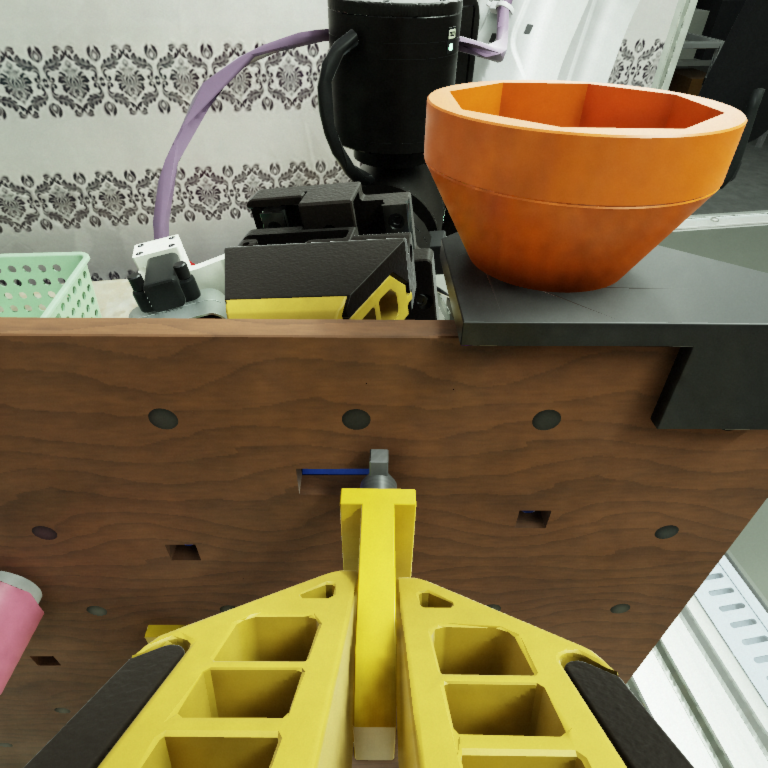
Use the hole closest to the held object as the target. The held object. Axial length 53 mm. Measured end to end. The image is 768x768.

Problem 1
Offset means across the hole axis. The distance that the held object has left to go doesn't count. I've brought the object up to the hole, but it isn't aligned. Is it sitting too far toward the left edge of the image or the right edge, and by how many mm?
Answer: The right edge, 10 mm
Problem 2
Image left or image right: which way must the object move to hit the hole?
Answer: Image left
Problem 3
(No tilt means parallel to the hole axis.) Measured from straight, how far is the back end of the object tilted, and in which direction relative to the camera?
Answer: 3°, toward the camera
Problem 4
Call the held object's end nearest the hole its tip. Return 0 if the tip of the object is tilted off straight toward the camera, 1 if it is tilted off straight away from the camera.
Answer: 1
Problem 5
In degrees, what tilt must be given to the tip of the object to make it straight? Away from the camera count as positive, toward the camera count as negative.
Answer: -3°
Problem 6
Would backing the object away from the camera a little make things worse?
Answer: No
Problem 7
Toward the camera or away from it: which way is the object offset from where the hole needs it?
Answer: Toward
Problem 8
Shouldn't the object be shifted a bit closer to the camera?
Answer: No
